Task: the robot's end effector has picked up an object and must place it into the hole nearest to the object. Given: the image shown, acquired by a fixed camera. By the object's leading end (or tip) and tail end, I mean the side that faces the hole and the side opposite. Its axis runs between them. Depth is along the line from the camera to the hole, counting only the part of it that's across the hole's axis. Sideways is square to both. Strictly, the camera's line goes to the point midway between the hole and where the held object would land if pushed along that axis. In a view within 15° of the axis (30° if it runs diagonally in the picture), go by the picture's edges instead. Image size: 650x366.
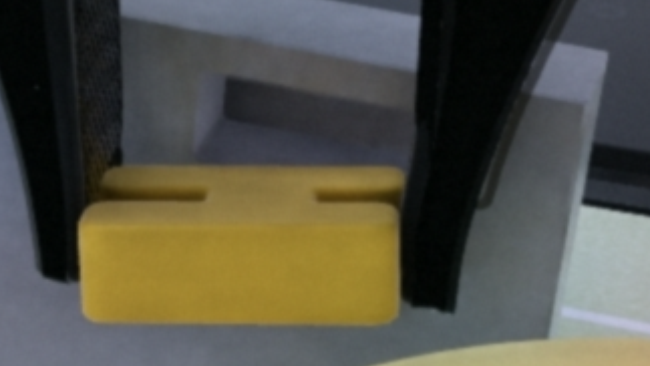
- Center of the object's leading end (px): [257, 210]
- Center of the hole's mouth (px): [337, 143]
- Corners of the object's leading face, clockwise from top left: [109, 163], [404, 164], [404, 257], [114, 255]
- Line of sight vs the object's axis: 19°
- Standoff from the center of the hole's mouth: 1.61 cm
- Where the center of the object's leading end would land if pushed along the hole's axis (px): [291, 155]
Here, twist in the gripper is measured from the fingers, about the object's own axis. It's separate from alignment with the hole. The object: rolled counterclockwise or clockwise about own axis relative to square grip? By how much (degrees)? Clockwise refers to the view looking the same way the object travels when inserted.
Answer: Counterclockwise, 4°
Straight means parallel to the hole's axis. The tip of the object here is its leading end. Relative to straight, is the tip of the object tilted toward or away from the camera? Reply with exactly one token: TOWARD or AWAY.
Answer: AWAY
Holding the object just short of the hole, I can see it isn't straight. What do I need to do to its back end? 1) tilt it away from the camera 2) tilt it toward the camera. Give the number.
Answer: 1
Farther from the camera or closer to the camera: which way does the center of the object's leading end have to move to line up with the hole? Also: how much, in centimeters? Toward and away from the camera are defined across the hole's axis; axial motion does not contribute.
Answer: Closer, 0.45 cm
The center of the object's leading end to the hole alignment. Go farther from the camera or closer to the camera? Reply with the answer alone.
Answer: Closer
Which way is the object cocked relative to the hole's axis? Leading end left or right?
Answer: Left
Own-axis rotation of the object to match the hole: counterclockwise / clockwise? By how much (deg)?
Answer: Clockwise, 8°
